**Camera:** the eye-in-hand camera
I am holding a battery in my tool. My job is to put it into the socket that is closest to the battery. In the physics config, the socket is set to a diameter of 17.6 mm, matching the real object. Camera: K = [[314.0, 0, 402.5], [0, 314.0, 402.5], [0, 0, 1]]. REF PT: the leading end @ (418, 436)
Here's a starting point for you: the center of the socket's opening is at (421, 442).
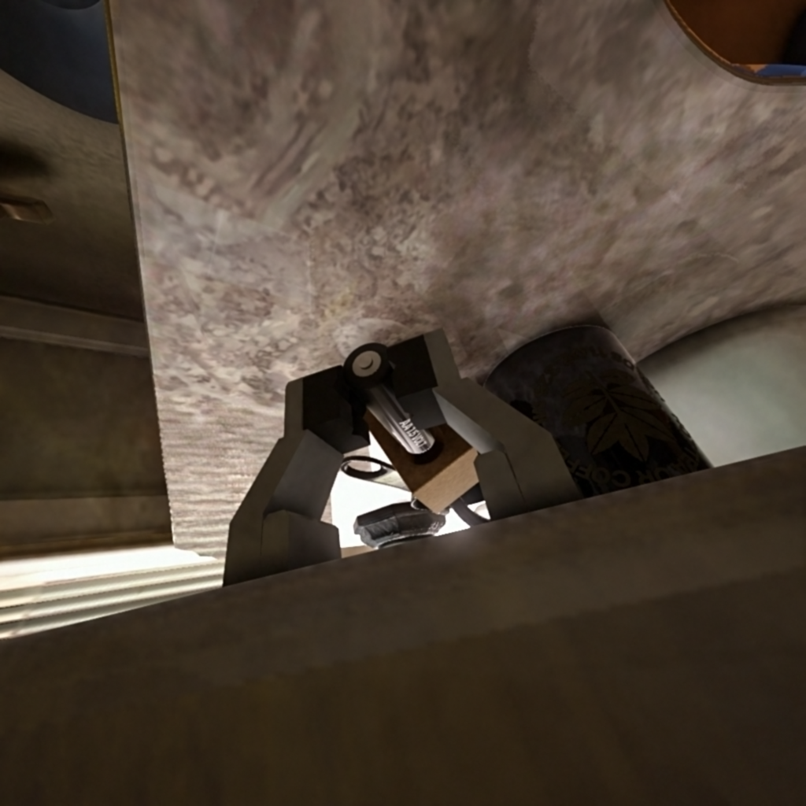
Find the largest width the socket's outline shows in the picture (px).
46 px

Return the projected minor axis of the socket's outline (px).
42 px

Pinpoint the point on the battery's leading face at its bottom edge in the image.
(418, 454)

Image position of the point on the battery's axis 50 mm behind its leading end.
(365, 362)

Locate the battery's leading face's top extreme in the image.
(417, 419)

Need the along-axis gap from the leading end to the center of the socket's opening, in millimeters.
2.3 mm

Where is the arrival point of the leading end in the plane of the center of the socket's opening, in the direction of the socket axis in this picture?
(419, 438)

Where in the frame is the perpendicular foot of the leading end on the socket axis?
(420, 440)

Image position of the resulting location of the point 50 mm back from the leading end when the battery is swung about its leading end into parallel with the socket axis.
(367, 361)

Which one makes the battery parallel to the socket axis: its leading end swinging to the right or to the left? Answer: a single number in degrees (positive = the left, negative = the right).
1

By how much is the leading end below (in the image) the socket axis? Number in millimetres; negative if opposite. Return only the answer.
-1.7

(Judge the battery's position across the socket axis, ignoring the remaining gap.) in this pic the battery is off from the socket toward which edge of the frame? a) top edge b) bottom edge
a
